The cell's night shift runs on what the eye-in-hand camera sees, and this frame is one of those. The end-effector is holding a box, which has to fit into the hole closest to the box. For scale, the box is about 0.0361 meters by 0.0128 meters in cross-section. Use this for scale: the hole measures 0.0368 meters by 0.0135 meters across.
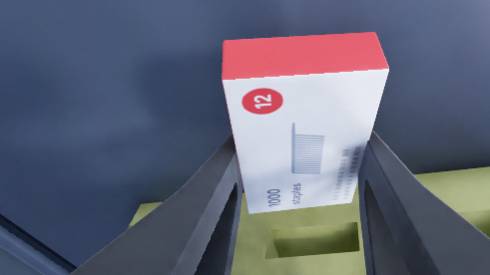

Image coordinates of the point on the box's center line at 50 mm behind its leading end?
(302, 103)
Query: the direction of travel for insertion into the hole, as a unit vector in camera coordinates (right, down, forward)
[0.18, 0.85, 0.50]
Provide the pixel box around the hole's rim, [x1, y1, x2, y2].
[264, 221, 360, 259]
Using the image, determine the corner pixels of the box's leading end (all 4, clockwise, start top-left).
(247, 180), (344, 171), (351, 203), (248, 214)
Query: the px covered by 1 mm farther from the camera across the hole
2.1
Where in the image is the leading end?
(298, 191)
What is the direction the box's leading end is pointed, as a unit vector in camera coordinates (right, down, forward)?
[-0.04, 0.66, 0.75]
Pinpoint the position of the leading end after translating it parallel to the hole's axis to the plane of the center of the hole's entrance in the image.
(312, 240)
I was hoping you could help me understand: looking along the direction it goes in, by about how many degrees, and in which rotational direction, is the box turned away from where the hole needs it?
8° counterclockwise
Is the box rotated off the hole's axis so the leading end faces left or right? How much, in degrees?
Left, 8°
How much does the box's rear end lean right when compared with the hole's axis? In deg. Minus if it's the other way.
8
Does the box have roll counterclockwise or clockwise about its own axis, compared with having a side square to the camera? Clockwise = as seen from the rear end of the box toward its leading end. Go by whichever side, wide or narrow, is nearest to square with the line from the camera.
Counterclockwise
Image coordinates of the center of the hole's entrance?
(312, 240)
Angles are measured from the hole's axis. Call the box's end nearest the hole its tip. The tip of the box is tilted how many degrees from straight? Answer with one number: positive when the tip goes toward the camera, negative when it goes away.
-20°
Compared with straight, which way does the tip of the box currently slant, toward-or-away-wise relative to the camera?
Away from the camera
